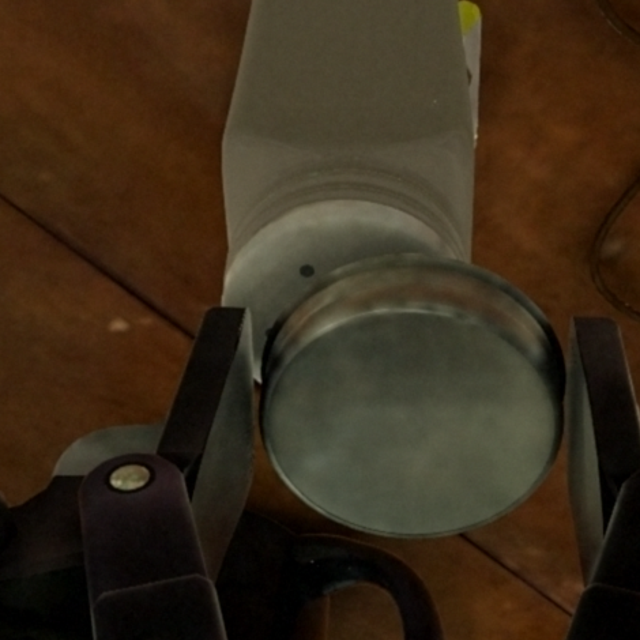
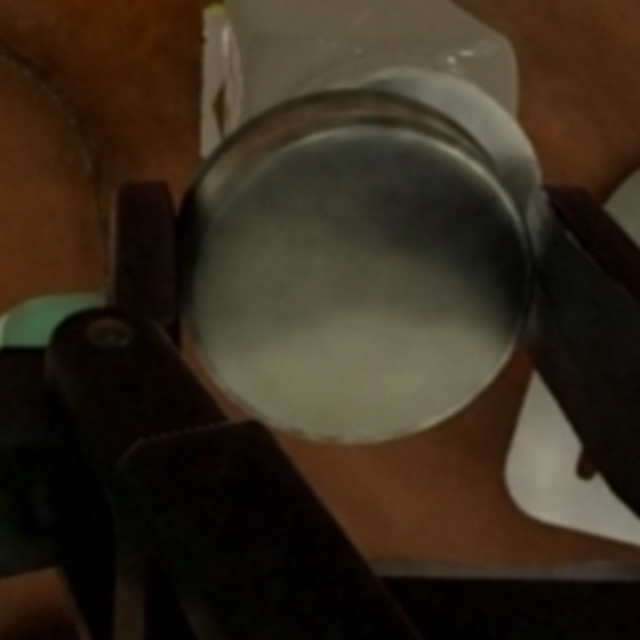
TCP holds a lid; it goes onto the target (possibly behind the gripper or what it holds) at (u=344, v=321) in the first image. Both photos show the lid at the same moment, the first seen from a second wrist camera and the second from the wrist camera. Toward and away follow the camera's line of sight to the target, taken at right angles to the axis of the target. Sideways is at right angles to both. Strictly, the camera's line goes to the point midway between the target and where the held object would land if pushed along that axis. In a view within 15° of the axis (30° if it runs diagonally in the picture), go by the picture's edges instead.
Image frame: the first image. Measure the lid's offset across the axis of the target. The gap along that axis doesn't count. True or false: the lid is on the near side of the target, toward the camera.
True
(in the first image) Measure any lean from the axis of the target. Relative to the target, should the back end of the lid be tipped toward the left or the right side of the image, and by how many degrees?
Toward the right side, 2 degrees
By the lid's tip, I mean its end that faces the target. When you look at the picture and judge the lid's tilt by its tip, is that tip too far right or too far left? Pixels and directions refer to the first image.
The tip is too far right.
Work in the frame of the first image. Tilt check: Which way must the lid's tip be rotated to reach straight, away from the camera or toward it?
The tip must be rotated 2° toward the camera.
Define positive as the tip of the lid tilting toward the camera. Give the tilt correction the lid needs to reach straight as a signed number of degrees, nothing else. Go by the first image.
2
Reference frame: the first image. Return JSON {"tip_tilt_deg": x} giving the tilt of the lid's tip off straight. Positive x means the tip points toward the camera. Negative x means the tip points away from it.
{"tip_tilt_deg": -2}
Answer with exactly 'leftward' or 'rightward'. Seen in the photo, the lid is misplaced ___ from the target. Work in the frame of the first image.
rightward
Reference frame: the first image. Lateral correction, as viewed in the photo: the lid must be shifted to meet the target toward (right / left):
Left
